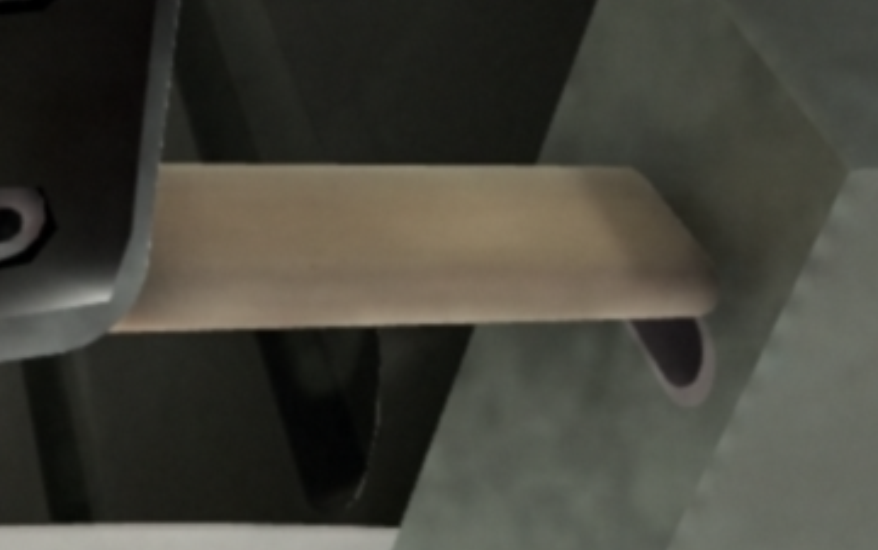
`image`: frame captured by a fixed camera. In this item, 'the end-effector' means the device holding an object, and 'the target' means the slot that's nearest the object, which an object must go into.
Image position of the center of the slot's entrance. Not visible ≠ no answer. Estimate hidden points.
(653, 306)
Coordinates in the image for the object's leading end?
(672, 240)
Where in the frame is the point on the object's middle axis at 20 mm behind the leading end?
(436, 240)
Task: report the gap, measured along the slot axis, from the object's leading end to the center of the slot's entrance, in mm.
1.1 mm
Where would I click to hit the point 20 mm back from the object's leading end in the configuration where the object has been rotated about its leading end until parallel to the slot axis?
(414, 245)
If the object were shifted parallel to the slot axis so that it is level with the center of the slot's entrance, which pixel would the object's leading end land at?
(686, 240)
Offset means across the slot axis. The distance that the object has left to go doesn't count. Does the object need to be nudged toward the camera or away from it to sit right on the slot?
Away from it
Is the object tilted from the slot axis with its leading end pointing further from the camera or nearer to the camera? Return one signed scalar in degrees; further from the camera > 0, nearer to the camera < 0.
8.5
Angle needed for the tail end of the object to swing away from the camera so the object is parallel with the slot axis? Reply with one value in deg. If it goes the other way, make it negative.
8.5
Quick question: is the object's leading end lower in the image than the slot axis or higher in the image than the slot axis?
Higher
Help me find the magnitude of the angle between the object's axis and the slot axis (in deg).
8.5°
